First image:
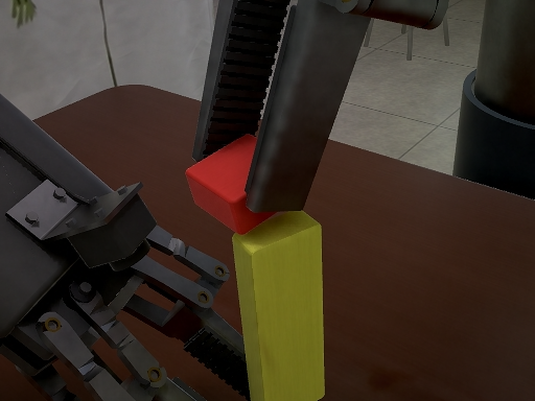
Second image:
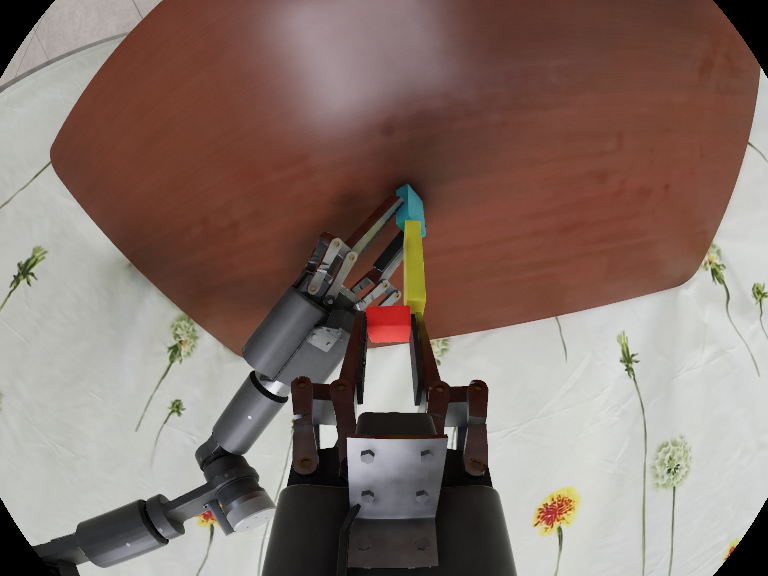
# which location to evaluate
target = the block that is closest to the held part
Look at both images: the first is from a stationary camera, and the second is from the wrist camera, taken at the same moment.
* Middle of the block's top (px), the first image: [276, 227]
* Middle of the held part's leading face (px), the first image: [249, 198]
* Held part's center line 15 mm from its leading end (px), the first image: [240, 165]
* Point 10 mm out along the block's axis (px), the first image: [275, 203]
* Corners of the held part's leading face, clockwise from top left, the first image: [193, 203], [255, 164], [307, 193], [241, 238]
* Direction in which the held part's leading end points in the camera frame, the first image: [0.18, 0.77, 0.61]
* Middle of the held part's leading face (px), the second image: [389, 315]
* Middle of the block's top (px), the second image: [414, 311]
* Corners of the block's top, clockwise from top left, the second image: [406, 299], [426, 300], [421, 323], [403, 322]
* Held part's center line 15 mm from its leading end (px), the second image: [389, 334]
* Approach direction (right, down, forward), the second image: [0.03, -0.76, 0.64]
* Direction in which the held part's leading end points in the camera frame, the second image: [0.02, -0.86, 0.51]
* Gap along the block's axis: 3 mm
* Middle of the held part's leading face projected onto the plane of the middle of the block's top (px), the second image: [390, 311]
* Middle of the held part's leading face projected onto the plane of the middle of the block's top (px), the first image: [249, 205]
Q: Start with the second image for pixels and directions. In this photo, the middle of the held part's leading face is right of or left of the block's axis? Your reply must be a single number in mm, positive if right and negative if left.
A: -17
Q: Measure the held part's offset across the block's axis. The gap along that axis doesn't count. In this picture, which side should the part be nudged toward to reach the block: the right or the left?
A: It should be nudged toward the right.
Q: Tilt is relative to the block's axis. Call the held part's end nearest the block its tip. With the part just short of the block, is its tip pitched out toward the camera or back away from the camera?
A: Out toward the camera
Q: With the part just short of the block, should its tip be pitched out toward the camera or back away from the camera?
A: Back away from the camera
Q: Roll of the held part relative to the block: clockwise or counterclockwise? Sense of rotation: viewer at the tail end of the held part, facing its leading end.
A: Counterclockwise
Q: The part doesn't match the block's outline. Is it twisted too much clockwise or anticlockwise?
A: anticlockwise
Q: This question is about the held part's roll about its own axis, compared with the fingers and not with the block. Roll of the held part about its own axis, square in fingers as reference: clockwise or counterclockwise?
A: Counterclockwise
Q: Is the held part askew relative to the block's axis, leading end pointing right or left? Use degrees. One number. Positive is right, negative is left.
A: 0
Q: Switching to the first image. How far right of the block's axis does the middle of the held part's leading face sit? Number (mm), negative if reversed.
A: -9
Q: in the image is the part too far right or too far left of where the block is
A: too far left
